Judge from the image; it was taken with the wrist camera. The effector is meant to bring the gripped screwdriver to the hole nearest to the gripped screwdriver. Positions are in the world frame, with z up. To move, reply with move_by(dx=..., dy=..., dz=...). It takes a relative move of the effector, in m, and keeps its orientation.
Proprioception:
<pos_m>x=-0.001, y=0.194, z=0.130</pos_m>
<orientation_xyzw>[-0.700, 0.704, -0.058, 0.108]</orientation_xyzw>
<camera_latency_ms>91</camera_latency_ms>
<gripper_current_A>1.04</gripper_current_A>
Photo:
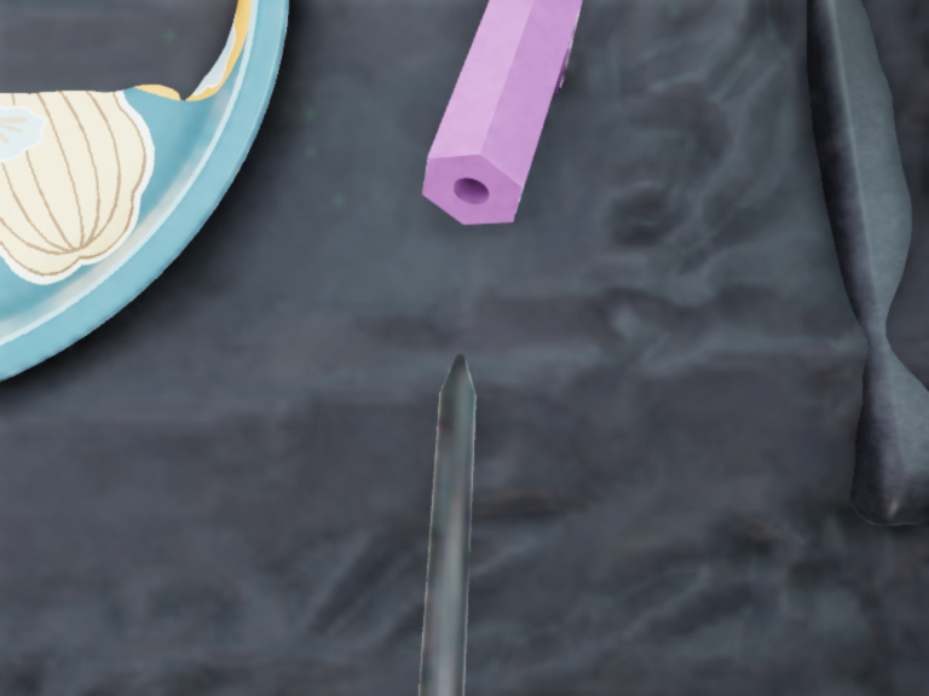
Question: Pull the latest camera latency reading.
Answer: 91 ms
